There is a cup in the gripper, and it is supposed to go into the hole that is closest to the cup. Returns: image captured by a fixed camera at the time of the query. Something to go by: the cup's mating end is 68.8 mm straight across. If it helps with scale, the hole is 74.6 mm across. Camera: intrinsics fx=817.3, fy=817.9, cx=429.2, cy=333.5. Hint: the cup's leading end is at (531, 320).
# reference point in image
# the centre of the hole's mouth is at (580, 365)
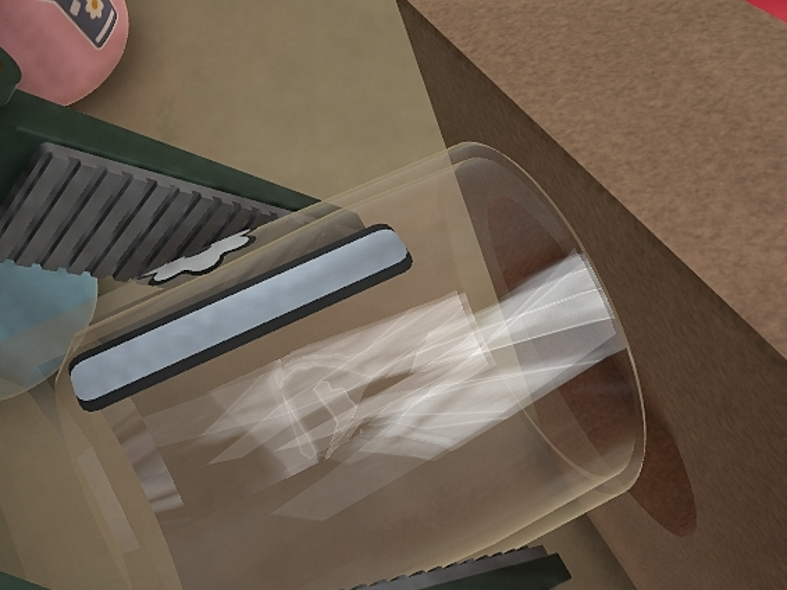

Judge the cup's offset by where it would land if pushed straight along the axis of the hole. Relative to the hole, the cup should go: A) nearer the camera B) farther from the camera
B
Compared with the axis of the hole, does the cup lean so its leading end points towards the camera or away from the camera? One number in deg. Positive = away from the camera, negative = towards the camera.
10
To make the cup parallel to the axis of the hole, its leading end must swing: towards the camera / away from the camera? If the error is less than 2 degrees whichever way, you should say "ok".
towards
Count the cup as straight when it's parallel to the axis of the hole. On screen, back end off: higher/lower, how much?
Higher, 3°
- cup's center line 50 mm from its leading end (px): (279, 439)
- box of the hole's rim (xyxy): [487, 196, 696, 537]
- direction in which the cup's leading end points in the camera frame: [0.88, -0.41, 0.23]
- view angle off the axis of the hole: 78 degrees
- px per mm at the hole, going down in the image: 5.1
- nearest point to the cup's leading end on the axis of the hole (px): (553, 381)
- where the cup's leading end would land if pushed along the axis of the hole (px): (560, 304)
